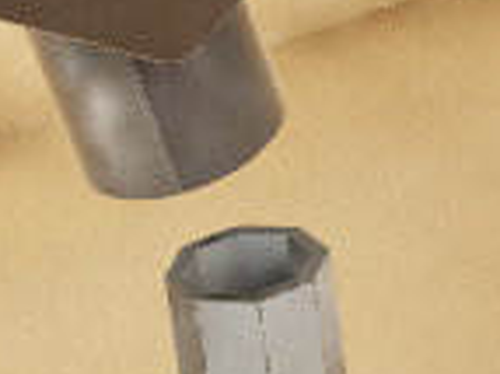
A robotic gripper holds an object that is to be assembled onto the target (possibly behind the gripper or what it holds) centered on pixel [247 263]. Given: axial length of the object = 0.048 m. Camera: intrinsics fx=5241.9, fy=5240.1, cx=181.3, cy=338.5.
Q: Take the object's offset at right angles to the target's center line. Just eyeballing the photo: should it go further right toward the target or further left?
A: It should go further right.

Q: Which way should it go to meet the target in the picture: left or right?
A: Right

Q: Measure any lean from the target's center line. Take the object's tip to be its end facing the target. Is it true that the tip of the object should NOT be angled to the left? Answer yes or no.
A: no

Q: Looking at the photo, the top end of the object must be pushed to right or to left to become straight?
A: right

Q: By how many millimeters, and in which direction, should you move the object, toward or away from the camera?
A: 9.3 mm toward the camera

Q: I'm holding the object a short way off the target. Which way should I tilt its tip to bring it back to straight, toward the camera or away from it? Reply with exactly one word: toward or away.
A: toward
